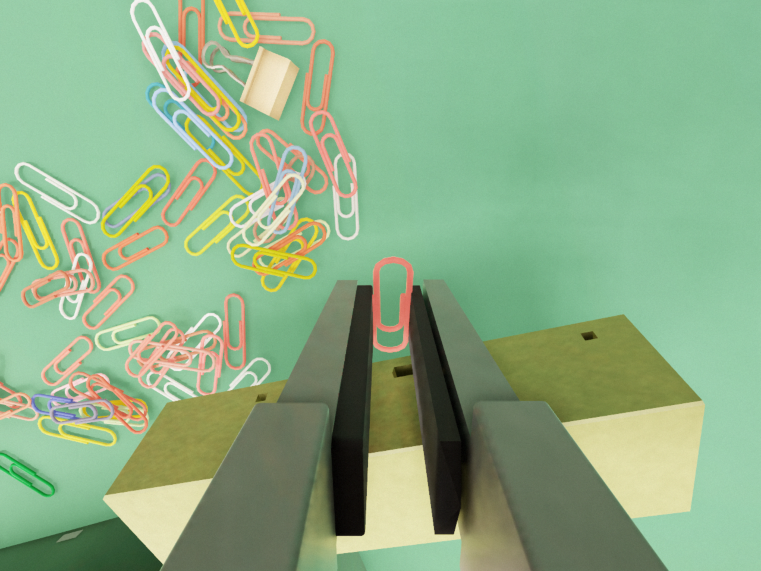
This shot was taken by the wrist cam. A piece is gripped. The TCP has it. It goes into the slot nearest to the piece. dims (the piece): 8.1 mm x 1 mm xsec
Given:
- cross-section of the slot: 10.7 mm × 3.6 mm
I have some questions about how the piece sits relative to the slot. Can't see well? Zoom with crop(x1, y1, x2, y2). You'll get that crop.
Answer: crop(290, 240, 510, 460)
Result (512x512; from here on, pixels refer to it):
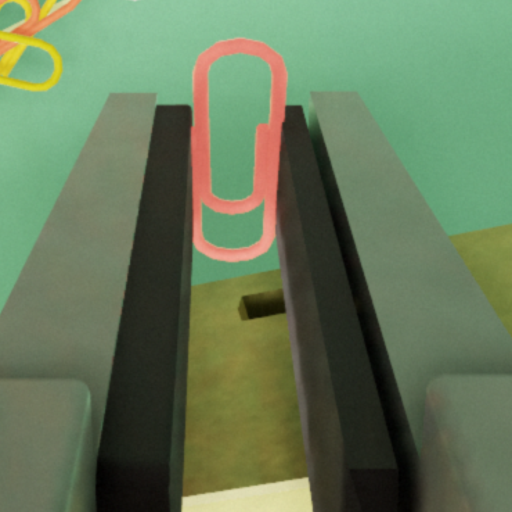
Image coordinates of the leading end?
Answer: [232, 259]
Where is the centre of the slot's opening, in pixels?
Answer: [291, 299]
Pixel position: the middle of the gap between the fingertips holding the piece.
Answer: [233, 168]
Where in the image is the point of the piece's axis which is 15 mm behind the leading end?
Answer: [233, 153]
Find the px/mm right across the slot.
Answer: 10.3
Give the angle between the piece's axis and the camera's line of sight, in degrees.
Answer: 36
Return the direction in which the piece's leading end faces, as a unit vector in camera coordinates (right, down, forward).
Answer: [0.01, 0.70, 0.71]
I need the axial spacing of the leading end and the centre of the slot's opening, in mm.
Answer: 6.1
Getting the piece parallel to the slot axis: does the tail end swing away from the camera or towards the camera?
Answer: Away
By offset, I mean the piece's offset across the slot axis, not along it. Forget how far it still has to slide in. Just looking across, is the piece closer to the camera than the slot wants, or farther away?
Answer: farther away
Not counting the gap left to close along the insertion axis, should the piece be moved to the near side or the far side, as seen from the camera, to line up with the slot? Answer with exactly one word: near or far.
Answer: near
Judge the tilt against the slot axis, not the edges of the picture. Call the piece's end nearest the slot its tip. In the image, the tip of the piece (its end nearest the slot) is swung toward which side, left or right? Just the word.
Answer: left
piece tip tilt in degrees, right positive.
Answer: -11
